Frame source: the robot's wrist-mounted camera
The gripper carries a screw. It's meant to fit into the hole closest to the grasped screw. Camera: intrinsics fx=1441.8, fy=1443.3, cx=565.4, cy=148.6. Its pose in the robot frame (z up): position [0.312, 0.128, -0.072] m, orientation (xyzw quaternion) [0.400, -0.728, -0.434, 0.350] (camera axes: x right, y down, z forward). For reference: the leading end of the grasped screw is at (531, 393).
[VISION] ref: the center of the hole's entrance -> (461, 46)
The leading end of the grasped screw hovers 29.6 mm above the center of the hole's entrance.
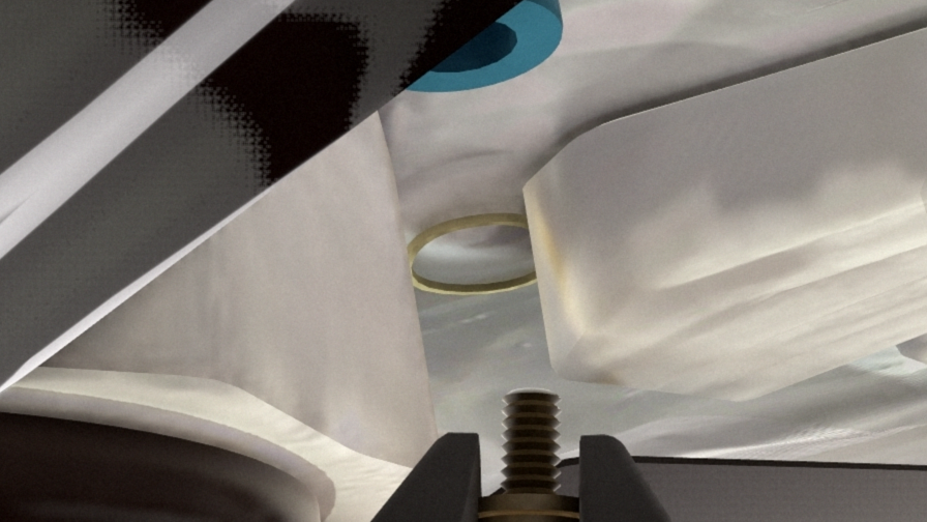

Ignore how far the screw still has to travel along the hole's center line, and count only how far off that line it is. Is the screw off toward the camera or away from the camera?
away from the camera

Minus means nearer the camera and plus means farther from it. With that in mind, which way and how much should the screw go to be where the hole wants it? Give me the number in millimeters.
-6.1 mm

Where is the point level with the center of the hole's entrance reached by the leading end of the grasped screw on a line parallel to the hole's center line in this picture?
(481, 74)

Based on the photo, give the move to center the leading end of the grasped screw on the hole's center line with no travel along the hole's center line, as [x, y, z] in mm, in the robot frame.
[6.1, -1.4, 0.0]

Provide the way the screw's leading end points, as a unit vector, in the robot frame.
[-0.07, -0.15, -0.99]

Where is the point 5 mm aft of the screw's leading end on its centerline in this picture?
(530, 453)

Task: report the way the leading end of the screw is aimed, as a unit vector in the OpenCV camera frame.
[0.00, -0.92, 0.38]

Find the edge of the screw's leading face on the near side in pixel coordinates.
(530, 386)

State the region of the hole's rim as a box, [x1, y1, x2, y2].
[405, 19, 517, 72]

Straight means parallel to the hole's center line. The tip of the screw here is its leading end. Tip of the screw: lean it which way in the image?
Left

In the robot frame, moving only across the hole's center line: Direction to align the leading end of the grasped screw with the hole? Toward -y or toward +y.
-y

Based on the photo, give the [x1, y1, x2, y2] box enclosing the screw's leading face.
[502, 386, 561, 399]

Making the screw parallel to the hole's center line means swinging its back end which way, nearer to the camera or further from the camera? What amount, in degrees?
0.0 deg

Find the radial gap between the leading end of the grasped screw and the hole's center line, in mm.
6.3
